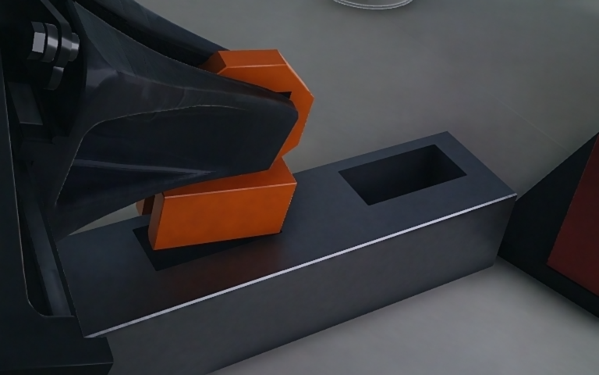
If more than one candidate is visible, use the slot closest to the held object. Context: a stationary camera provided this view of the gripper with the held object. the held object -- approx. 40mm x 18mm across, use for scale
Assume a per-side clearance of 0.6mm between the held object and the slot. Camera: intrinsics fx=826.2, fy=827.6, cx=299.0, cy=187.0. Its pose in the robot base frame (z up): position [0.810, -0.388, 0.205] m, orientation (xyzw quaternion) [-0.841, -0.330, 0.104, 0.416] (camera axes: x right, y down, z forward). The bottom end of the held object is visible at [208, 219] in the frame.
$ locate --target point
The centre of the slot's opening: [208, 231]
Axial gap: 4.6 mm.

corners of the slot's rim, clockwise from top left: [131, 229], [254, 195], [282, 232], [156, 271]
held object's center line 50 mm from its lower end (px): [244, 86]
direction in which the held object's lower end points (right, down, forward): [-0.26, 0.72, 0.65]
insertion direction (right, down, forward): [-0.10, 0.77, 0.63]
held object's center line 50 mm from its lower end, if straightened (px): [214, 76]
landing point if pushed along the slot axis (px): [208, 231]
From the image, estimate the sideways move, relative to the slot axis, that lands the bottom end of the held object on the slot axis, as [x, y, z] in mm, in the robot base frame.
[0.0, 0.0, 0.0]
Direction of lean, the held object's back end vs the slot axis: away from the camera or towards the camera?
towards
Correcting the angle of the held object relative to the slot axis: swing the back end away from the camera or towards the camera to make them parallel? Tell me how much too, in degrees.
away, 3°
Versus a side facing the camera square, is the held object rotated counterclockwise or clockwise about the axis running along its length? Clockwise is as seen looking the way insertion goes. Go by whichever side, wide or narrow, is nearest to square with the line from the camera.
counterclockwise
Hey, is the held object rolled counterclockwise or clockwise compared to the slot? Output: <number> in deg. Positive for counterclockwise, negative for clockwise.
-5
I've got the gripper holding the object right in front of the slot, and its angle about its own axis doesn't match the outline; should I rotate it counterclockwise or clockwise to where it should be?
Rotate it 5° counterclockwise.
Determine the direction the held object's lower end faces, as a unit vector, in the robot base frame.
[-0.15, -0.07, -0.99]
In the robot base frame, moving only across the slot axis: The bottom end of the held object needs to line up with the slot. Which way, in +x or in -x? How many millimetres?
0.0 mm
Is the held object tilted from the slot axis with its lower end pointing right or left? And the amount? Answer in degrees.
left, 9°
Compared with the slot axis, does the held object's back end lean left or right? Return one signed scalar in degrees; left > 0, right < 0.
-9
